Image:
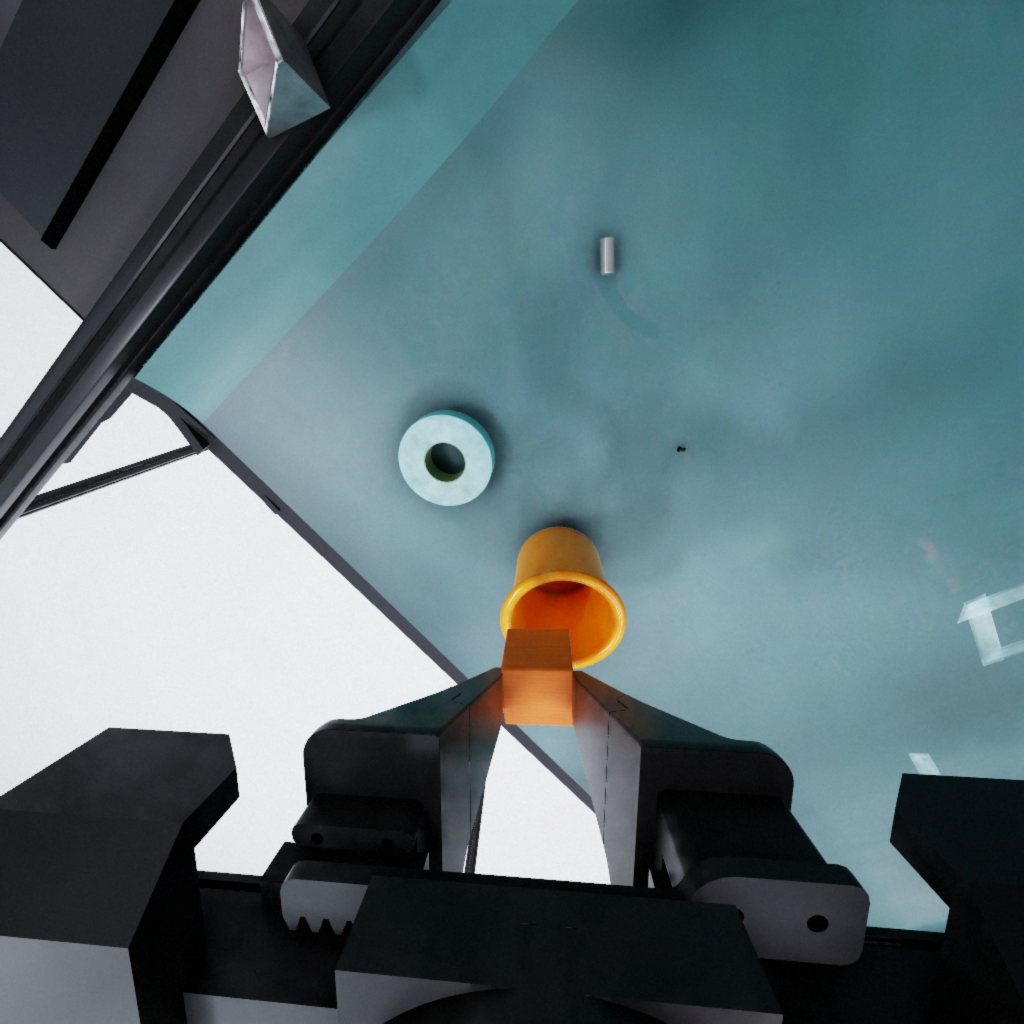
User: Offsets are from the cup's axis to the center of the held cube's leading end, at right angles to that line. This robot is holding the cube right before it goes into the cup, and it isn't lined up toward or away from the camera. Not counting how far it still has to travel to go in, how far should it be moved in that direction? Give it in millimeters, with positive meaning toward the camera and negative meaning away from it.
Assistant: -4.9 mm
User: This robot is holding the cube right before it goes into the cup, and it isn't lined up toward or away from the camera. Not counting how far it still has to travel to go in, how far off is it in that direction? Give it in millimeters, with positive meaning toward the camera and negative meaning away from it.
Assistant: +4.9 mm
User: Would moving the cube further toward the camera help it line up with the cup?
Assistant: No
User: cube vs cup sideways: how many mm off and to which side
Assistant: 10.9 mm, left
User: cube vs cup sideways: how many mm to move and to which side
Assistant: 10.9 mm, right
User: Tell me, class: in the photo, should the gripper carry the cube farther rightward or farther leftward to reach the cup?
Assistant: It should carry it farther rightward.
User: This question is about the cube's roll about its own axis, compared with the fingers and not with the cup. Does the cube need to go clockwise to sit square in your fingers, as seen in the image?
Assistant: Yes
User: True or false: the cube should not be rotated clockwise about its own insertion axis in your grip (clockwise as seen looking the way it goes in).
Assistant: False
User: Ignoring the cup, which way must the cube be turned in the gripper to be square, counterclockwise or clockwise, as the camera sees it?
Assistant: It must be turned clockwise in the gripper.
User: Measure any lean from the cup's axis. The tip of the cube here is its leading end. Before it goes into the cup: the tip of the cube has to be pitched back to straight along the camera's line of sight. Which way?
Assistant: Toward the lens
